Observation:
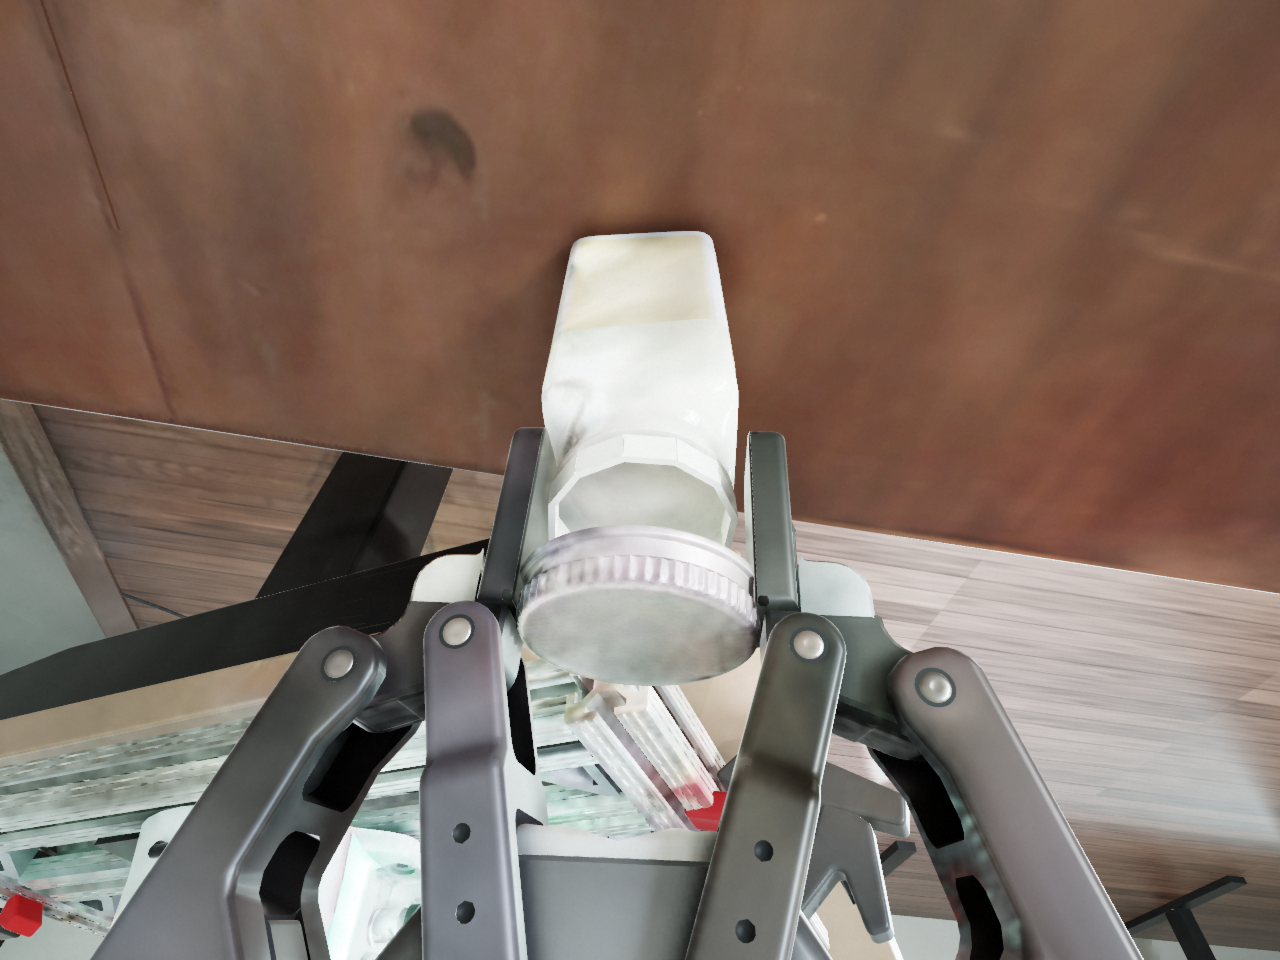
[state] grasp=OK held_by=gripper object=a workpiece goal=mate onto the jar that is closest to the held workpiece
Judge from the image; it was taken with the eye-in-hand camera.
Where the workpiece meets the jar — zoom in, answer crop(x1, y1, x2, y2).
crop(500, 400, 830, 730)
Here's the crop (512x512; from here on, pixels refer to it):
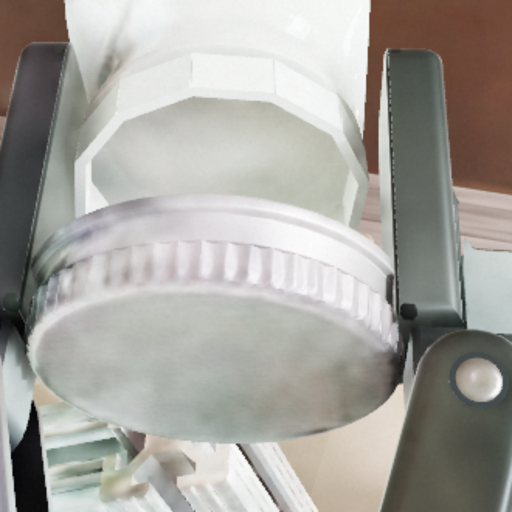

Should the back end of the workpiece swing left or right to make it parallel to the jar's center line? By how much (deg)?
right, 2 deg

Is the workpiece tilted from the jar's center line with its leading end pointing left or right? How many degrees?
right, 2 deg

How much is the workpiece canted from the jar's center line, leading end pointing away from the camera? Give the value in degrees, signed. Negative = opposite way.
-11

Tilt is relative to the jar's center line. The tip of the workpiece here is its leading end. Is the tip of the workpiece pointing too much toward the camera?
Yes
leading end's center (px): [216, 295]
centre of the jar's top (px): [219, 201]
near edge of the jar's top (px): [222, 87]
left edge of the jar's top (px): [72, 197]
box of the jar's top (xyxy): [73, 87, 367, 295]
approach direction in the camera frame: [0.02, -0.66, 0.75]
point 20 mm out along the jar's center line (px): [217, 325]
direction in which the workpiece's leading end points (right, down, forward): [0.05, -0.79, 0.61]
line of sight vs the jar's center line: 46 deg

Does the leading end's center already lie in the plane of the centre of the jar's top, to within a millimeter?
no
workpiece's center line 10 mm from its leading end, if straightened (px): [214, 365]
